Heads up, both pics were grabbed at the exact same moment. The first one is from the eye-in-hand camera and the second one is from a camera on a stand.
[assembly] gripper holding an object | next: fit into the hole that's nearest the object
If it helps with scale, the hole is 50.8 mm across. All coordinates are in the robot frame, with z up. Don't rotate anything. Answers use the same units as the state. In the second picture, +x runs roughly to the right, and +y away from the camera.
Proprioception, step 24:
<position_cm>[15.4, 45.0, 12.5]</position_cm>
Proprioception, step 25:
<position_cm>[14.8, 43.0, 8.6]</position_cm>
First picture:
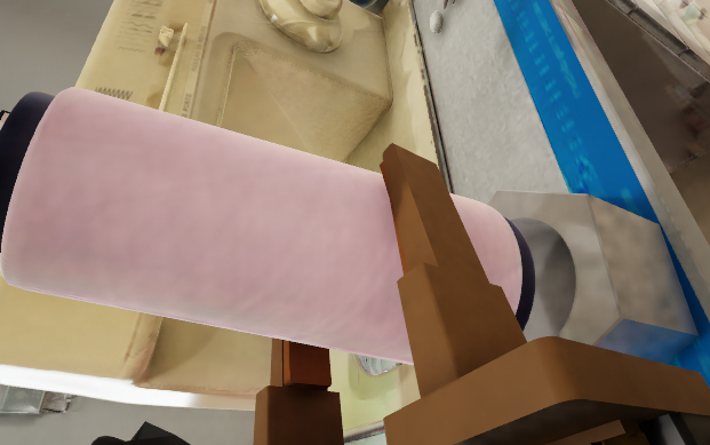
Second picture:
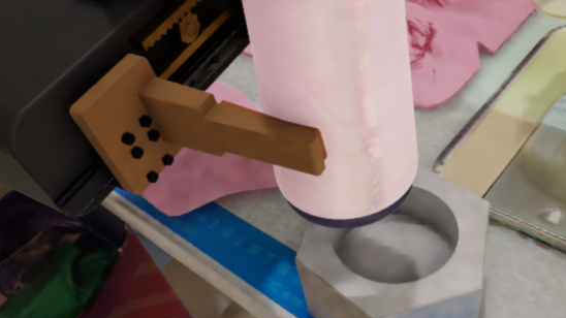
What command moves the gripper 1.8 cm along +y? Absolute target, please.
[14.8, 44.8, 8.6]
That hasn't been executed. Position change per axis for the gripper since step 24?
[-0.6, -2.0, -3.9]
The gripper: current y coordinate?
43.0 cm
